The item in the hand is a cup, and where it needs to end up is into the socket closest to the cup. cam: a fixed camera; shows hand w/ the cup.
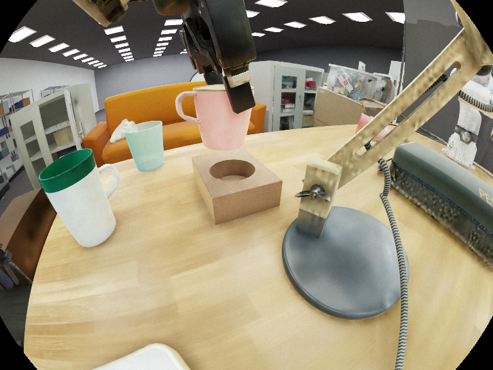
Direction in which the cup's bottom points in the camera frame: [-0.04, 0.83, 0.56]
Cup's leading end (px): (223, 142)
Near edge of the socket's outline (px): (233, 180)
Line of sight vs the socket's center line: 63°
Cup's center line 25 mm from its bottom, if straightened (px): (222, 122)
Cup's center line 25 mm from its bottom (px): (223, 122)
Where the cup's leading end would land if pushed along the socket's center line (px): (225, 172)
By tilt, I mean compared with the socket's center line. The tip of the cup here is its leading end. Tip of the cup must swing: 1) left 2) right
2
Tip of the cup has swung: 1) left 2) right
1
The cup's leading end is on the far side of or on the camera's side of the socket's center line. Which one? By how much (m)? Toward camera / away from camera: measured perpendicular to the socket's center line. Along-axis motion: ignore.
Unclear from this view: somewhere between 0.014 m to the camera's side and 0.001 m to the camera's side. I'd look again from closer, or from another side.
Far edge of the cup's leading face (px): (223, 135)
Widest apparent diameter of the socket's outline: 46 px
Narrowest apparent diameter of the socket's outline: 21 px
